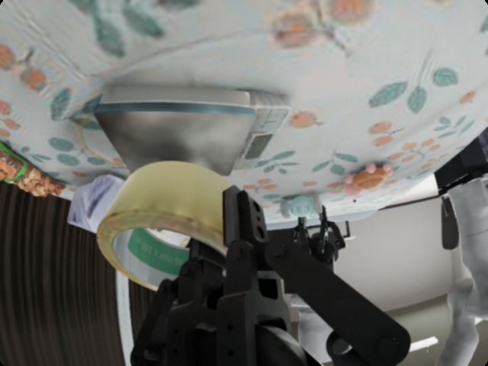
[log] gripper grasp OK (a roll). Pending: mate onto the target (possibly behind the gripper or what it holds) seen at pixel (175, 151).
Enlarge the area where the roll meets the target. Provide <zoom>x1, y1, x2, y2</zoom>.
<zoom>60, 70, 340, 350</zoom>
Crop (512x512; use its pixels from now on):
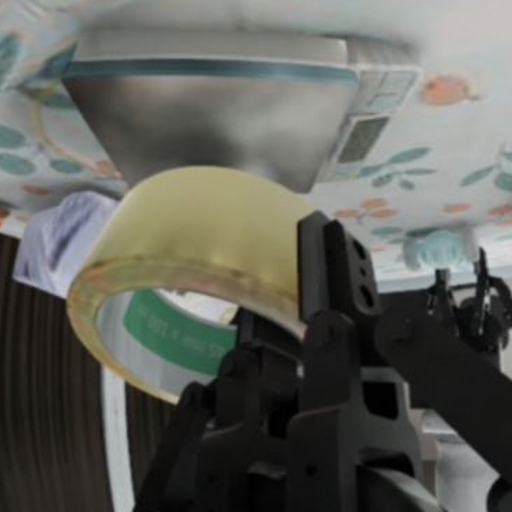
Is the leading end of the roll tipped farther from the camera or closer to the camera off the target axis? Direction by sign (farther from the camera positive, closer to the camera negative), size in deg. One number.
32
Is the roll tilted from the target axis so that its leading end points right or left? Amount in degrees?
12° right
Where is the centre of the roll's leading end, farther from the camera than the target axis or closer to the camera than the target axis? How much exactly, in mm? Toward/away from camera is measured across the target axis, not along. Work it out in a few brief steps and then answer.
Leading end at [225, 271], target at [211, 148]
Gap along the axis ≈ 46.7 mm
Pushed straight on, it lands at [229, 166]
Its miss has a component of 16.0 px farther from the camera
Scale that way ≈ 1.03 px/mm
Offset = 16.0 / 1.03 = 15.5 mm
So: 15.5 mm farther
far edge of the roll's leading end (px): [210, 333]
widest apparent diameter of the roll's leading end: 242 px
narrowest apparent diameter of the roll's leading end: 165 px
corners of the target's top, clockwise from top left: [55, 76], [362, 83], [311, 195], [130, 189]
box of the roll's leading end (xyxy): [112, 165, 349, 339]
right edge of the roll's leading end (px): [344, 292]
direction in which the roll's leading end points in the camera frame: [-0.01, -0.60, 0.80]
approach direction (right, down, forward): [-0.04, -0.94, 0.32]
